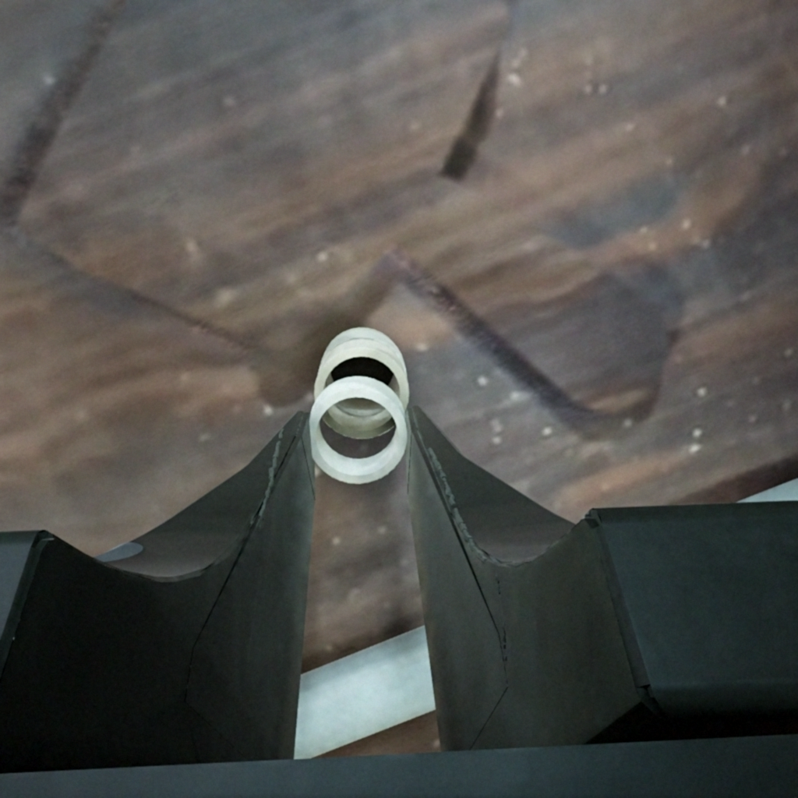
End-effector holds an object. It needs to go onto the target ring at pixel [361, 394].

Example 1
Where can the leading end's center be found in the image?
(358, 422)
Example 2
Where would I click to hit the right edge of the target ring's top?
(409, 396)
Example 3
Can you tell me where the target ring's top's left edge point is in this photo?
(313, 392)
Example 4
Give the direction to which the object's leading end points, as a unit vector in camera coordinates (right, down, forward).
[-0.04, -0.26, 0.96]
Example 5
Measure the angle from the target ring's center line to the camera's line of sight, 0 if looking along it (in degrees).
15°
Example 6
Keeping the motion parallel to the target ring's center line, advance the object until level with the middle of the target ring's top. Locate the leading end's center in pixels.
(358, 419)
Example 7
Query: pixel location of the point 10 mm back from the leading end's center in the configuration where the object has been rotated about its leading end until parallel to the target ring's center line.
(357, 436)
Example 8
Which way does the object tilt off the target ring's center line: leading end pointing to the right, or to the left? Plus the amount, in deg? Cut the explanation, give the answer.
0°
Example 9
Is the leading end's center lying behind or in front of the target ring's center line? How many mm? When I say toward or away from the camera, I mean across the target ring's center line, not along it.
behind, 6.0 mm
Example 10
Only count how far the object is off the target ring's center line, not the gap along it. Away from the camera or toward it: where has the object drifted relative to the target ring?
Away from it
